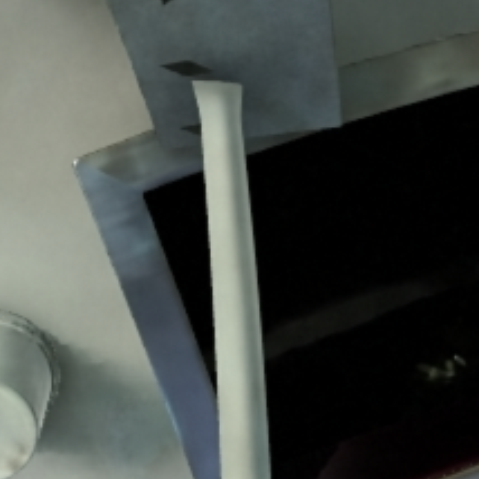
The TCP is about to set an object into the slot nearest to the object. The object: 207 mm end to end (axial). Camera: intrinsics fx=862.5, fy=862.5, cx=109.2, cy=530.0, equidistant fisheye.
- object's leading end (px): [217, 81]
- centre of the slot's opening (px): [187, 68]
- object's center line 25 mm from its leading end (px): [224, 154]
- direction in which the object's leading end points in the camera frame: [0.00, -0.96, 0.27]
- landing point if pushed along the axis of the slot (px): [215, 66]
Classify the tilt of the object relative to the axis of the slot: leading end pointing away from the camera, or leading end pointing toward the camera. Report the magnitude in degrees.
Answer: 0°
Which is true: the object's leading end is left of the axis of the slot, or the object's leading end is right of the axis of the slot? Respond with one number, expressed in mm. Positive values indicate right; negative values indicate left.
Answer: 7.2
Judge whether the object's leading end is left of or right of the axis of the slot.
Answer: right
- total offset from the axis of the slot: 7.2 mm
